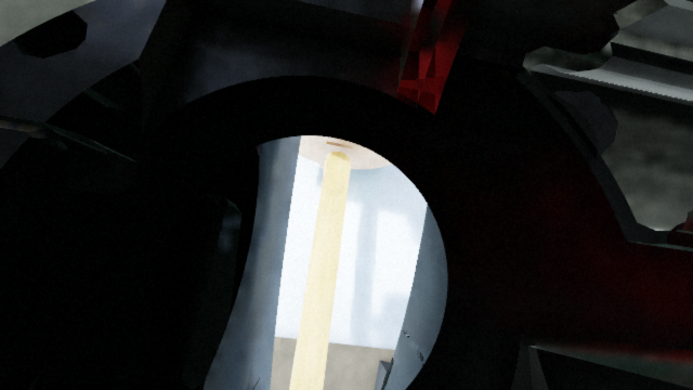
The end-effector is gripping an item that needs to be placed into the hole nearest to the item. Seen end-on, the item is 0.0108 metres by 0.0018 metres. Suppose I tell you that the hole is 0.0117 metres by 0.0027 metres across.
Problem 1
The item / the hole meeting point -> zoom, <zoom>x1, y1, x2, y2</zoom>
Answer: <zoom>280, 120, 390, 230</zoom>
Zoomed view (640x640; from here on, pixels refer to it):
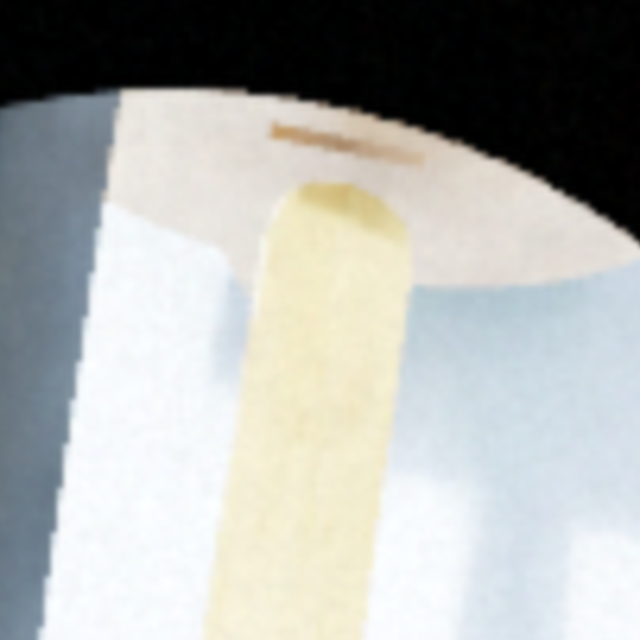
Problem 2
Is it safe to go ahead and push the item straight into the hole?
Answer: Not yet. Roll the item 13 degrees anticlockwise, as seen from its rear end. Then guide it straight in.
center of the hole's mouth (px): (348, 145)
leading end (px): (347, 188)
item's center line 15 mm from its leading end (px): (319, 382)
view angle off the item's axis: 64 degrees
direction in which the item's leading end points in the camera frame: [0.12, -0.95, 0.27]
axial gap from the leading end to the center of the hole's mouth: 3 mm
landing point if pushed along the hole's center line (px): (353, 147)
